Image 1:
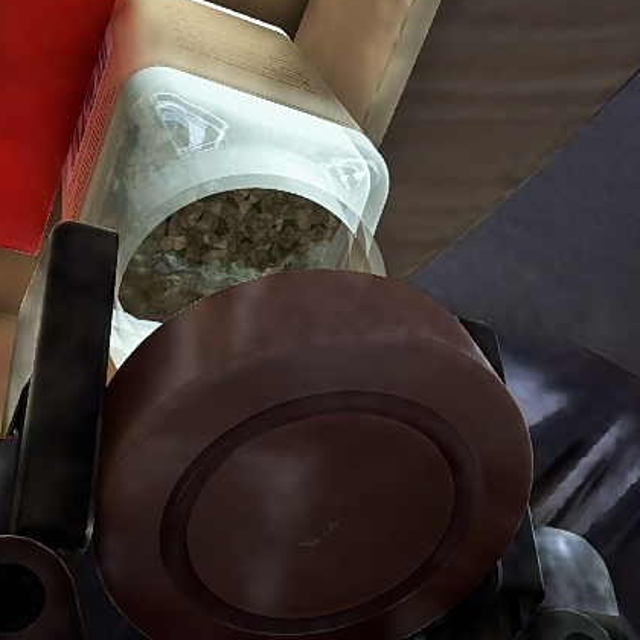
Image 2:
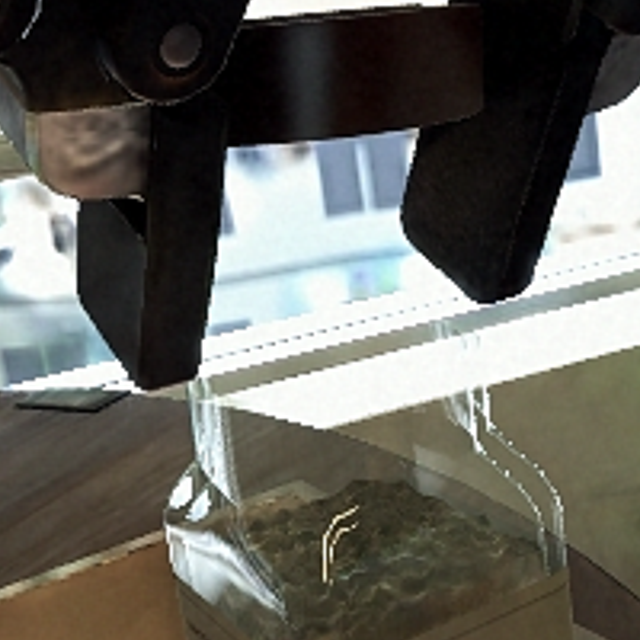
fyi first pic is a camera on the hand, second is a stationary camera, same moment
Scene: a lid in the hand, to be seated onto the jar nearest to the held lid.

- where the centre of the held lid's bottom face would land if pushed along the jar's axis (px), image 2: (335, 354)
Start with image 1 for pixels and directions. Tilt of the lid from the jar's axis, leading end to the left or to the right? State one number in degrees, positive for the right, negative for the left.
0
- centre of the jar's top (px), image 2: (330, 356)
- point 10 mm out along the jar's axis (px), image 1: (260, 347)
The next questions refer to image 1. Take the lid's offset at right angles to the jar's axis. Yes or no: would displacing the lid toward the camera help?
Yes
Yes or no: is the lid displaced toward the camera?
No
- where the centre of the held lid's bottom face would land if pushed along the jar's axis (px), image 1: (252, 312)
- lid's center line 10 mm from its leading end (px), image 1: (317, 507)
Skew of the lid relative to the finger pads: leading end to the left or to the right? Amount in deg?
1° left
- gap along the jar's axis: 30.3 mm
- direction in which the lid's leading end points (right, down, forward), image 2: [0.09, 0.96, 0.25]
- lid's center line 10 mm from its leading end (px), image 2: (296, 38)
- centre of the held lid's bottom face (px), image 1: (296, 444)
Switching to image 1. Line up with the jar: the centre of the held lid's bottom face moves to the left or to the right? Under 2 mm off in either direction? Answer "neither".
neither
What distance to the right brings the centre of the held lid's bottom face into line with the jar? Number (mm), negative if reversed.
-0.4
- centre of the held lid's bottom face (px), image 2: (302, 121)
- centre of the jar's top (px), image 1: (248, 309)
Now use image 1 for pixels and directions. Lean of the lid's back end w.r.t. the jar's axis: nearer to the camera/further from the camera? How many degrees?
4° further
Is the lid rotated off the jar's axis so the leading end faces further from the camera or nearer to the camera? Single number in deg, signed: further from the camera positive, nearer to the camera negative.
-4
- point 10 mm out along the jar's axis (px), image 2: (319, 281)
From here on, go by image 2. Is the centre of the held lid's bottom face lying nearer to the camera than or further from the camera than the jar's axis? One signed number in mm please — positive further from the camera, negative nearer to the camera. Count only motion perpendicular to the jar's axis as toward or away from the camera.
+0.2
